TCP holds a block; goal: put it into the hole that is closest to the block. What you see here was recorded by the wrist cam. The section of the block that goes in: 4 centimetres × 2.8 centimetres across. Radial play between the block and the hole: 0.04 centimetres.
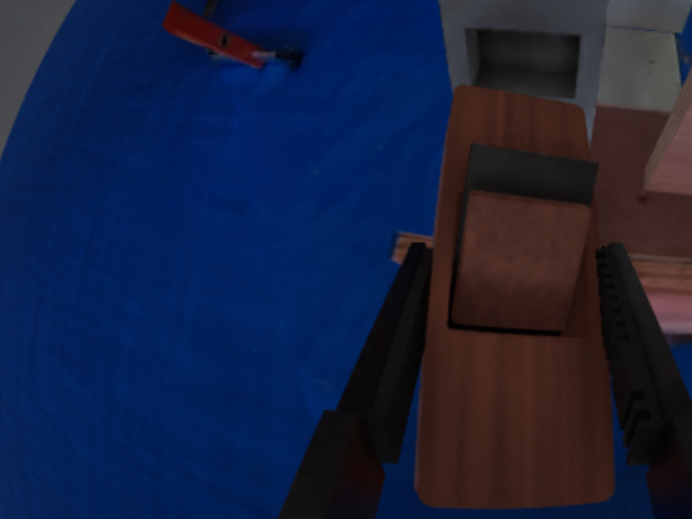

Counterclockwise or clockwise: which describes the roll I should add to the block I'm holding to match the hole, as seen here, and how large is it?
Counterclockwise, 15°.

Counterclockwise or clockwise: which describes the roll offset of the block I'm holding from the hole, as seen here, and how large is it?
Clockwise, 15°.

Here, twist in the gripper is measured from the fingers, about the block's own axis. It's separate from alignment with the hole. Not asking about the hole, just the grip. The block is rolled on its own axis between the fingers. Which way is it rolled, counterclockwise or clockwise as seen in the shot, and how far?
Clockwise, 14°

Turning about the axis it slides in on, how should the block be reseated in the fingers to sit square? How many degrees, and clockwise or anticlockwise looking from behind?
14 degrees anticlockwise

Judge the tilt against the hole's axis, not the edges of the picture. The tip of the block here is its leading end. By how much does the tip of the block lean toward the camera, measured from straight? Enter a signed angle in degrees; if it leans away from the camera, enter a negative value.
3°

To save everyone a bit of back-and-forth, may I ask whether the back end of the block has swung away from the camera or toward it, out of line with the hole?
Away

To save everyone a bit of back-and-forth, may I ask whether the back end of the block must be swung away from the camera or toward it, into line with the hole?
Toward

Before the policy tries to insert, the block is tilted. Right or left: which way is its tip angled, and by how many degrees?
Left, 9 degrees

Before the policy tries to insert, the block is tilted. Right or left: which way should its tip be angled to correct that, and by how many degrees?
Right, 9 degrees

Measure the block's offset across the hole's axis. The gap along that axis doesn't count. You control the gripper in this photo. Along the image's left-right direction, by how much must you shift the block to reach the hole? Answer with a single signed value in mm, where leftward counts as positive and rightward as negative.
+0.9 mm

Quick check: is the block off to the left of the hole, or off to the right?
It's off to the right.

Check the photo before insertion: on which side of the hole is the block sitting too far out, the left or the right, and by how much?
The right, 0.9 mm

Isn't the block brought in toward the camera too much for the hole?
No

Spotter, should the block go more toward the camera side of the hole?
Yes
